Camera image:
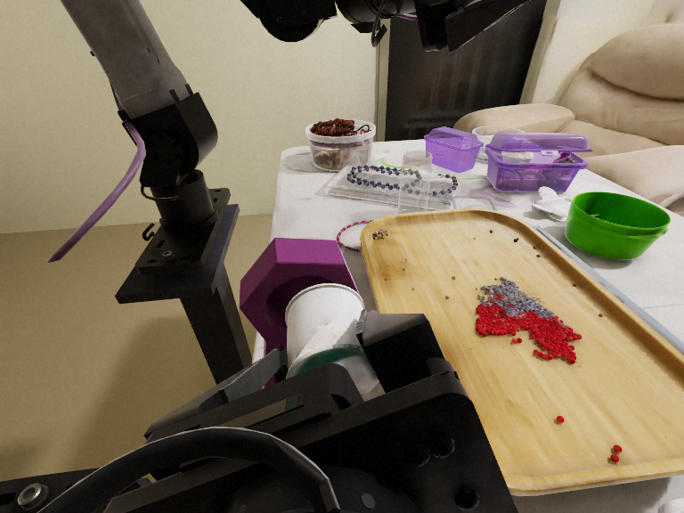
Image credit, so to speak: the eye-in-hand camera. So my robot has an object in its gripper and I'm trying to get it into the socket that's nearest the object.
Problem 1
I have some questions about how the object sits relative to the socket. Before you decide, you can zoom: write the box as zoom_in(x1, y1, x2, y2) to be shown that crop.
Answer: zoom_in(240, 200, 450, 410)
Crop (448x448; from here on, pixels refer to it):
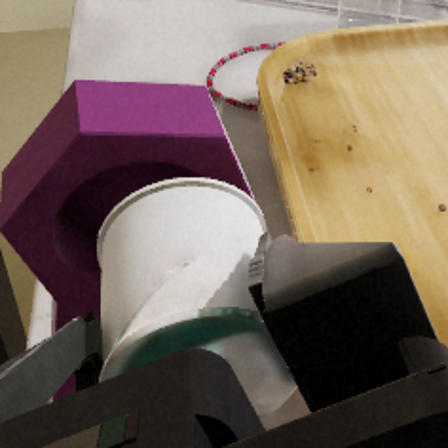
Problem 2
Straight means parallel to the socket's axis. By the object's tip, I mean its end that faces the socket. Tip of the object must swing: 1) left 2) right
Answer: 1
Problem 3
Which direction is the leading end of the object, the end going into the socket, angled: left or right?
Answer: right
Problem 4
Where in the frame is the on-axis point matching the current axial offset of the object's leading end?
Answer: (146, 262)
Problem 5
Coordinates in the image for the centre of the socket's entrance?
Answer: (139, 229)
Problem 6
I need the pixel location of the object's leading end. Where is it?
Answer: (182, 241)
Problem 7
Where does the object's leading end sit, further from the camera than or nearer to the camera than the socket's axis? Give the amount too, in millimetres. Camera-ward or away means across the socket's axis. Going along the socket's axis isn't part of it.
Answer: nearer, 5 mm
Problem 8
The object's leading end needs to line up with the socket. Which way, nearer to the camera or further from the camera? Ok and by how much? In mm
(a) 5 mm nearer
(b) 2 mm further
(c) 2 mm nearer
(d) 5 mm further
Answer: d
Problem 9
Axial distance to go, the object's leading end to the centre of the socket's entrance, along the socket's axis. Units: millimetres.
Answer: 14 mm
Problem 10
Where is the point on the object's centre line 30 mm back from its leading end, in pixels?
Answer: (195, 327)
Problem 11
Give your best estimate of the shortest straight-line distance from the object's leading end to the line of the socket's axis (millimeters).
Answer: 13 mm
